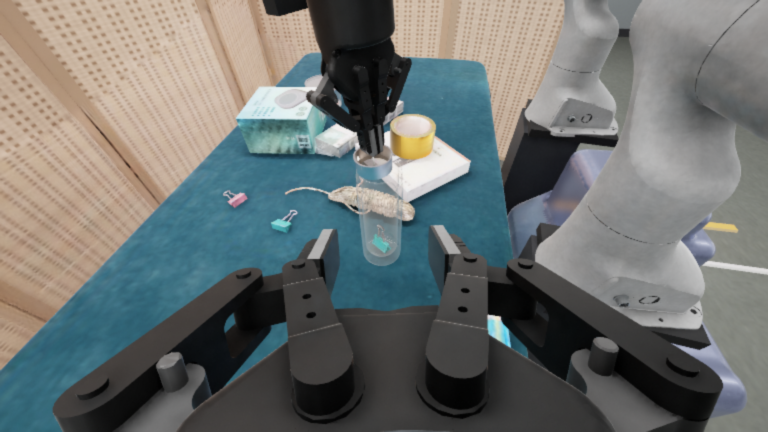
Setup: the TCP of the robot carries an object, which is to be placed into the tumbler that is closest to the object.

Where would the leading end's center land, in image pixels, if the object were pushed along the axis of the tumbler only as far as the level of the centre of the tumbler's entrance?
(374, 169)
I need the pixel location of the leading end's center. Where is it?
(374, 168)
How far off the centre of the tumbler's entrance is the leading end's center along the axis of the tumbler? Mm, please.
2.8 mm
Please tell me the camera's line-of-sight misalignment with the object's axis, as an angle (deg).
52
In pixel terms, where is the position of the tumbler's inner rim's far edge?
(378, 156)
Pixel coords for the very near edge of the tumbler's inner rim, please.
(379, 182)
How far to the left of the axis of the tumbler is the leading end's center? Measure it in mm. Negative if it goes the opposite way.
6.0
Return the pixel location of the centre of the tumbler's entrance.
(379, 168)
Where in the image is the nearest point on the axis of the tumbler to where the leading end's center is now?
(379, 167)
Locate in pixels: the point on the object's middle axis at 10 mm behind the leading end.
(373, 162)
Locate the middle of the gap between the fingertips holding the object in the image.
(372, 147)
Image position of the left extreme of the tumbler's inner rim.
(358, 169)
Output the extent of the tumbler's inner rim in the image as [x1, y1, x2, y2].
[358, 156, 399, 182]
